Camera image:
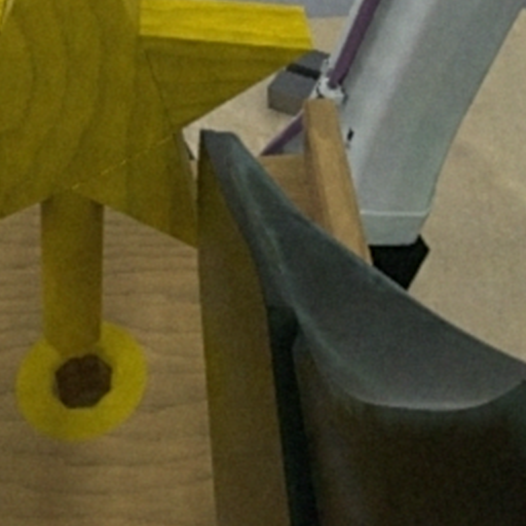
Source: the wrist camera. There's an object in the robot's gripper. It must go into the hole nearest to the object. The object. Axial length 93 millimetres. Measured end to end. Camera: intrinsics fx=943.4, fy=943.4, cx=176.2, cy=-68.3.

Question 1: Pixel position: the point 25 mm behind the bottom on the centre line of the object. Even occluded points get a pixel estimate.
[72, 237]

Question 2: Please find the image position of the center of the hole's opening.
[81, 377]

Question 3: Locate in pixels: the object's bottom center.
[73, 339]

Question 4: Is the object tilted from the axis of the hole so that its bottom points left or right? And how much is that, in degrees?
7° left

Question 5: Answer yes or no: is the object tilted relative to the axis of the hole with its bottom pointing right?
No

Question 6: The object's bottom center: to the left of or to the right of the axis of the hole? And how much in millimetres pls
0.2 mm left

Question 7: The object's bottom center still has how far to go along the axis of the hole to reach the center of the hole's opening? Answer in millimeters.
11.1 mm

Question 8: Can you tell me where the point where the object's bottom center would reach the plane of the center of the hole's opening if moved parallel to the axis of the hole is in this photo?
[80, 378]
